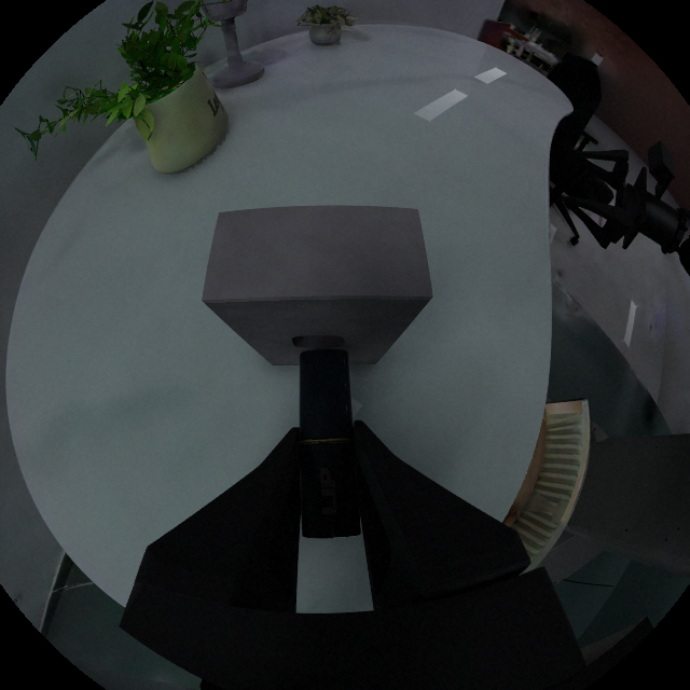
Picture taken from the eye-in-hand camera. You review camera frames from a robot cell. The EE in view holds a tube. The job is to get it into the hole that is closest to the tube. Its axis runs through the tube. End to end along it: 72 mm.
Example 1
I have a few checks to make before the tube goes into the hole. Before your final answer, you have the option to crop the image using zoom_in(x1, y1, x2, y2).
zoom_in(210, 260, 500, 550)
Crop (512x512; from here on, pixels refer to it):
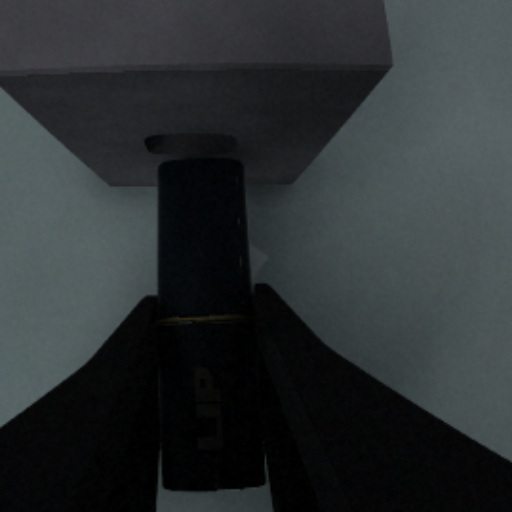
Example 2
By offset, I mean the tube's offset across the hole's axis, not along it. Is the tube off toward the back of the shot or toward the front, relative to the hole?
Toward the back
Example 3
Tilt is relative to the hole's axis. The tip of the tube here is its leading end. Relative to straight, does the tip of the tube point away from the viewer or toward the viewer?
away
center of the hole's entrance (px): [191, 144]
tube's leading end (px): [201, 174]
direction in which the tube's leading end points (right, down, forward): [-0.06, -0.87, 0.48]
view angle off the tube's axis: 64°
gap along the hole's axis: 6 mm
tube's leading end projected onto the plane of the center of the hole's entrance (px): [200, 149]
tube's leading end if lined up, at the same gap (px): [191, 171]
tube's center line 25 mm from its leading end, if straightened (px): [202, 277]
